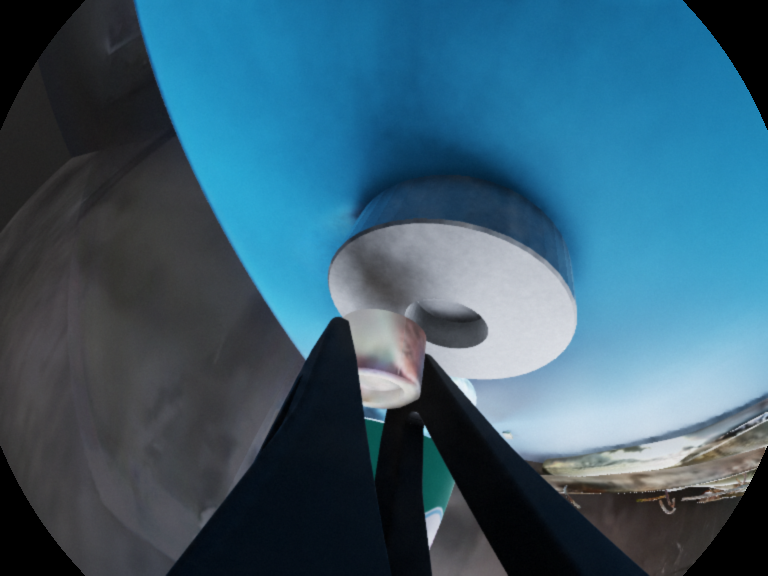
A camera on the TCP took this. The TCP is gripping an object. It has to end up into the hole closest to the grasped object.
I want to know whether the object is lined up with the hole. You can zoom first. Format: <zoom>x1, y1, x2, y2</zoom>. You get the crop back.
<zoom>200, 110, 530, 440</zoom>
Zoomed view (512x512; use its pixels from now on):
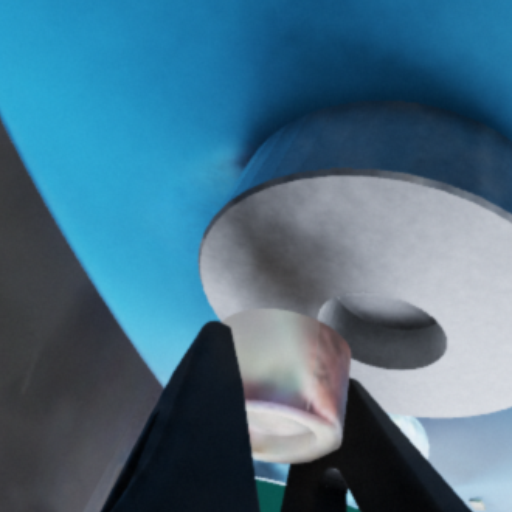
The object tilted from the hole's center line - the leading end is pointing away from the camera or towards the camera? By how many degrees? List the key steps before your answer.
If it were straight, the object would be seen about 64° from end-on
It's seen about 59° from end-on
Its back end leans 64 - 59 = 5° towards the camera, so its leading end points away from the camera
Final answer: 5° away
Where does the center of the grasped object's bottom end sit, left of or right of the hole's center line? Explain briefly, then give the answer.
Leading end at [282, 350], hole at [380, 335]
Gap along the axis ≈ 8.3 mm
Pushed straight in, it lands at [299, 309]
Its miss has a component of 85.7 px left
Scale that way ≈ 5.95 px/mm
Offset = 85.7 / 5.95 = 14.4 mm
Final answer: Left
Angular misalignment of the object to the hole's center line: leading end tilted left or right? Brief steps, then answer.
Leading end at [282, 350]
10 mm back along its center line: [271, 406]
If it were straight, that would be at [260, 405]
The difference has a component of 11.8 px right
At about 6.71 px/mm, that's 11.8 / 6.71 = 1.8 mm
Its back end leans asin(1.8 / 10) = 10° that way, so its leading end points left
Final answer: Left
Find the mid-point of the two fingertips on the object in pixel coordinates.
[268, 375]
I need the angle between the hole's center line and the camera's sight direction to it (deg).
58
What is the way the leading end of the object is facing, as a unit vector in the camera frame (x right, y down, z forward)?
[0.16, -0.75, 0.65]
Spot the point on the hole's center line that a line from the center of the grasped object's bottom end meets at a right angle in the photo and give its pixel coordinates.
[368, 378]
